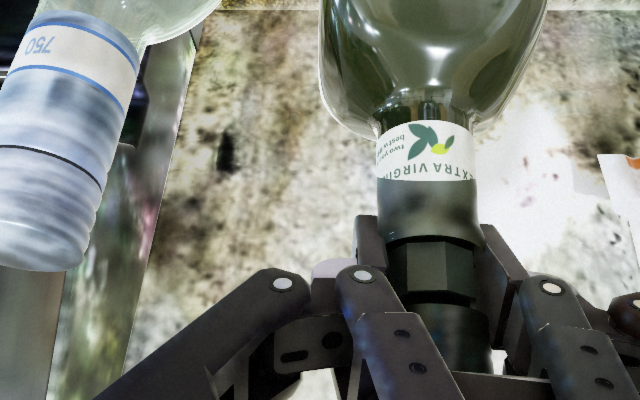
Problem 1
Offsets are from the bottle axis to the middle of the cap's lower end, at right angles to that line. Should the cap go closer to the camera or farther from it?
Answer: Closer
